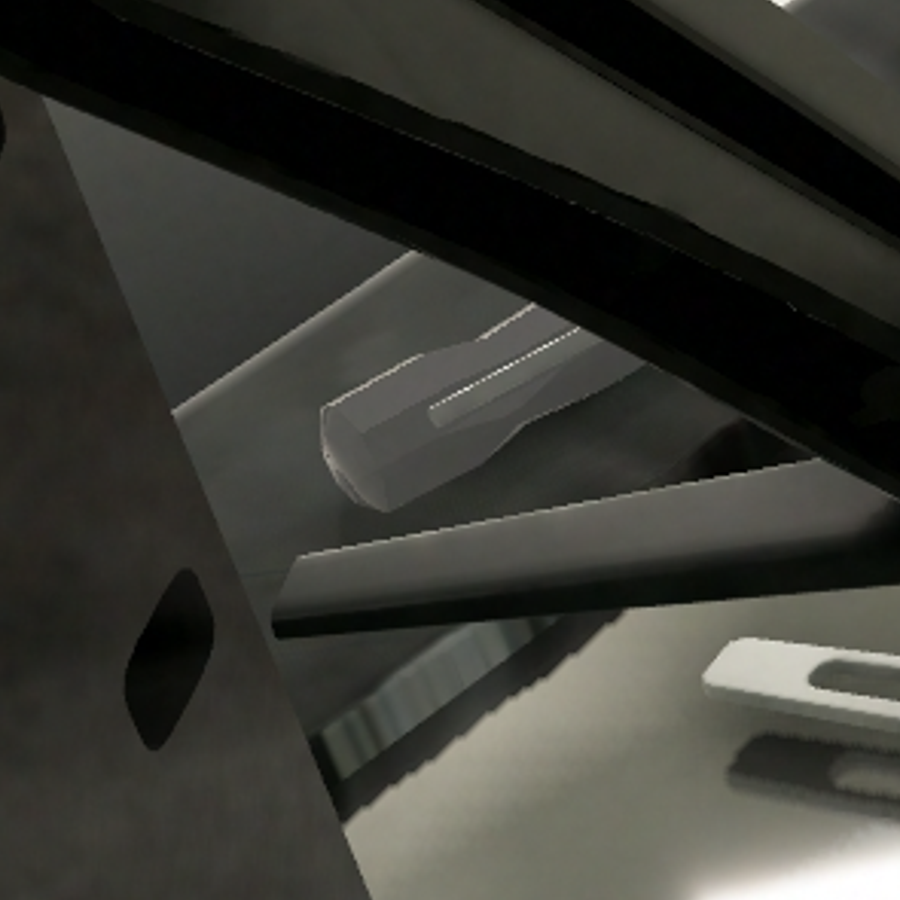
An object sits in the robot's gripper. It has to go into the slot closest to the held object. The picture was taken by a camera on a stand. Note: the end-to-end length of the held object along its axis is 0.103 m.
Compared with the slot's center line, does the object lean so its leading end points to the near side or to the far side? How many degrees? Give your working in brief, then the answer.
If it were straight, the object would be seen about 66° from end-on
It's seen about 67° from end-on
Its rear end leans 67 - 66 = 1° to the far side, so its leading end points to the near side
Final answer: Near side, 1°
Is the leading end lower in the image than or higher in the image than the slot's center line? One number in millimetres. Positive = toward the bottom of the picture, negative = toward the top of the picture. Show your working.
Leading end at [289, 597], slot at [170, 657]
Gap along the axis ≈ 6.4 mm
Pushed straight in, it lands at [190, 611]
Its miss has a component of 43.5 px toward the top of the picture
Scale that way ≈ 17.06 px/mm
Offset = 43.5 / 17.06 = 2.5 mm
Final answer: -2.5
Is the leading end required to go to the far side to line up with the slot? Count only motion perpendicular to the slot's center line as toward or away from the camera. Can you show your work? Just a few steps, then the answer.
Leading end at [289, 597], slot at [170, 657]
Gap along the axis ≈ 6.4 mm
Pushed straight in, it lands at [190, 611]
Its miss has a component of 25.8 px to the far side
Scale that way ≈ 7.63 px/mm
Offset = 25.8 / 7.63 = 3.4 mm
Final answer: No
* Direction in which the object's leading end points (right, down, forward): [-0.86, 0.09, 0.51]
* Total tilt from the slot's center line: 1°
